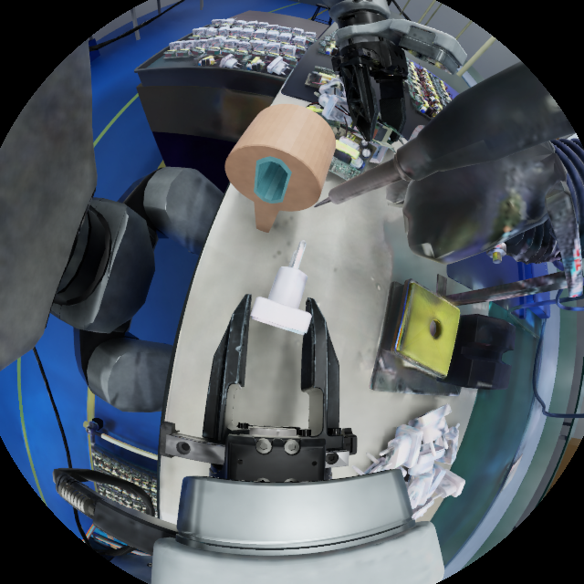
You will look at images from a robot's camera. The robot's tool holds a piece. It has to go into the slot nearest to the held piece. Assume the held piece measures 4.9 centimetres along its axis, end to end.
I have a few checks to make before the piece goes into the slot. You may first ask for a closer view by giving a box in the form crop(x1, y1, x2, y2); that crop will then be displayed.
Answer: crop(180, 140, 440, 400)
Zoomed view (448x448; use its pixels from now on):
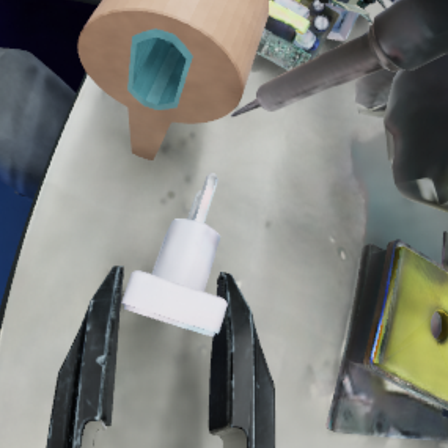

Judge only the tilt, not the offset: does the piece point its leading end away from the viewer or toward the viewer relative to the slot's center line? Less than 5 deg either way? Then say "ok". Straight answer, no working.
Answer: ok

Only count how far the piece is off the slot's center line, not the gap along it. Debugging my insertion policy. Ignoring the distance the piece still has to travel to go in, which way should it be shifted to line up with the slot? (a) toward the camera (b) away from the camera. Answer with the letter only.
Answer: a

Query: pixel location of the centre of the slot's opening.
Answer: (156, 74)

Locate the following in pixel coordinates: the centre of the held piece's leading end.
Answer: (207, 183)

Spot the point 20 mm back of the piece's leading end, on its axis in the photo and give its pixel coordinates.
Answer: (189, 237)

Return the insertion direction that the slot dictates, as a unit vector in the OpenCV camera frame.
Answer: [0.30, -0.93, 0.20]

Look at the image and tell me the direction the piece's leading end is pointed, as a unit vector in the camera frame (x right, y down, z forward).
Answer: [0.30, -0.94, 0.17]

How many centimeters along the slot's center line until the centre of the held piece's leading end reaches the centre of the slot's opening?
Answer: 2.42 cm

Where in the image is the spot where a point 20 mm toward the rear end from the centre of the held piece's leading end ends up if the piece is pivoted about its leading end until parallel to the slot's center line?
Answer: (189, 237)

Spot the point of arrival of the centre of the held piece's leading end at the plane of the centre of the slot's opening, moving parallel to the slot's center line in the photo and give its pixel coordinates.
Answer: (226, 126)

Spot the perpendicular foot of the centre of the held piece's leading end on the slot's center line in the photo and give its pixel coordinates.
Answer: (129, 134)
